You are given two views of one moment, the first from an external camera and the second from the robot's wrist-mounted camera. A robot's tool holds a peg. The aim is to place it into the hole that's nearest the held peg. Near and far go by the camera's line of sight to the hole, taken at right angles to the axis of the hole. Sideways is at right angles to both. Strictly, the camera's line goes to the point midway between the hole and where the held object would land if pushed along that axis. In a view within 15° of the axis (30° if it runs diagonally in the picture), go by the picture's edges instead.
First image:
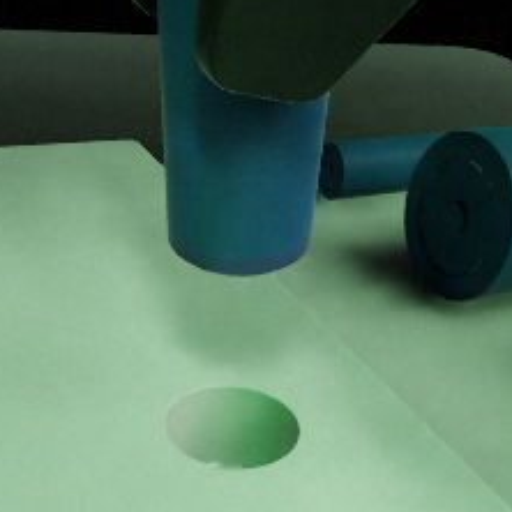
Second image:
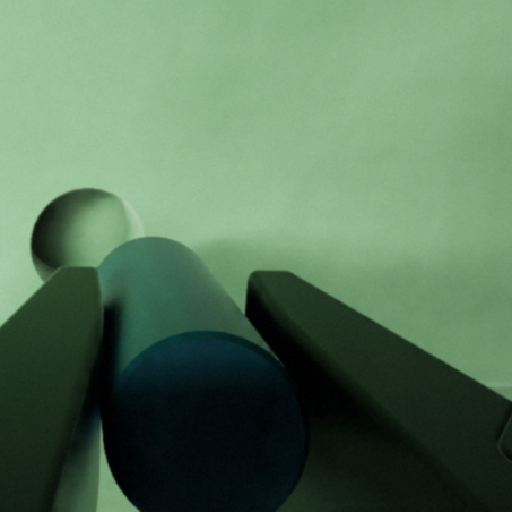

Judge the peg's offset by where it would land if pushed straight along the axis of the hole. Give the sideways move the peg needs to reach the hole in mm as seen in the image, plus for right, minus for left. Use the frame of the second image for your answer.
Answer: -3.8 mm
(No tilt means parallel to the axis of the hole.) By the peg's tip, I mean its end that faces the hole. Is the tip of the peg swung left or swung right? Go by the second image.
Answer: It's swung right.
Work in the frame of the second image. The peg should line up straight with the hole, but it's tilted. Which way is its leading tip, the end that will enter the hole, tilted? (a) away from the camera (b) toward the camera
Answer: a
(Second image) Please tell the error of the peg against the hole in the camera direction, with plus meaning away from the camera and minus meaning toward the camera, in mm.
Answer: +3.6 mm
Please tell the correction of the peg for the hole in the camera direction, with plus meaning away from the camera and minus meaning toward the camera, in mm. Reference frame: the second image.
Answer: -3.6 mm
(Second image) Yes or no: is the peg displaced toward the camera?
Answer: No
